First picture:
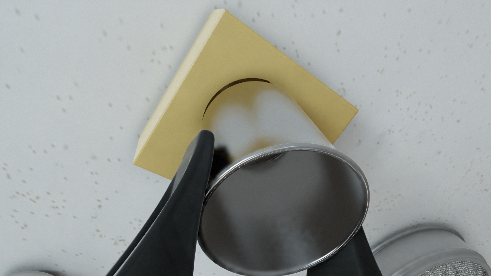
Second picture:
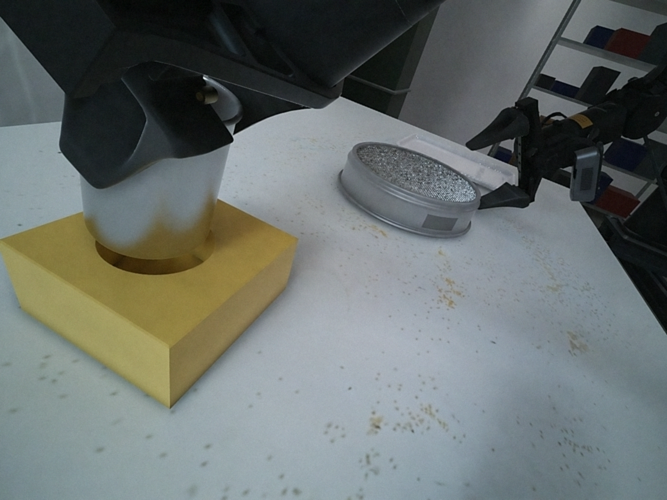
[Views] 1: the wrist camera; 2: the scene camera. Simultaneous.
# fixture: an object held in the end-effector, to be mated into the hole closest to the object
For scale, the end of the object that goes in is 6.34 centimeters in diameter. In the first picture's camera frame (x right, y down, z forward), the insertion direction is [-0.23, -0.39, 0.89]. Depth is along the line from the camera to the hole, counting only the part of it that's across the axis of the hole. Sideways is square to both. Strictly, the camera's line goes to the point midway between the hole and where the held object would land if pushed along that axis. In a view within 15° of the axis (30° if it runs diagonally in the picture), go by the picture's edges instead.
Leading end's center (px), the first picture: (251, 127)
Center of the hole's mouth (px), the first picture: (249, 125)
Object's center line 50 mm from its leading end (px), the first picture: (268, 174)
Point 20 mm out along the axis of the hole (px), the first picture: (257, 136)
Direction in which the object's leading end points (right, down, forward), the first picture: [-0.15, -0.49, 0.86]
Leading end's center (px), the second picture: (151, 224)
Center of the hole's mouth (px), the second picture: (160, 239)
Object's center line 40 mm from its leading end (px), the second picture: (156, 163)
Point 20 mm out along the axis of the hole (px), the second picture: (159, 211)
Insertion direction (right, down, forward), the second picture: [-0.27, 0.79, 0.55]
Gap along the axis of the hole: 12 mm
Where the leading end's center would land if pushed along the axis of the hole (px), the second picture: (152, 240)
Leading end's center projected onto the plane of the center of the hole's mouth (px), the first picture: (246, 120)
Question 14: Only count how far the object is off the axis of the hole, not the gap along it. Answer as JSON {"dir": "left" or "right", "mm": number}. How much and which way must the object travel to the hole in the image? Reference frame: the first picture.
{"dir": "right", "mm": 2}
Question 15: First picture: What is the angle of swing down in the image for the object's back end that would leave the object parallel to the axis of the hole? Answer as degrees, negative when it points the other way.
-6
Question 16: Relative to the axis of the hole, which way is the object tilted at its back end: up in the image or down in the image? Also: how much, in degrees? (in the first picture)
Down, 6 deg
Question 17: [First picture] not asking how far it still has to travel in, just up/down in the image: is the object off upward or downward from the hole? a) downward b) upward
b
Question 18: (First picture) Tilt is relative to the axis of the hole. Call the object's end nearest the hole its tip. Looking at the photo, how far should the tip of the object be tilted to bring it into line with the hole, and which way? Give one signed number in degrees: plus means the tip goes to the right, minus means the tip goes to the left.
-5°
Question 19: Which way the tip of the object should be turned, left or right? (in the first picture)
It should be turned to the left.
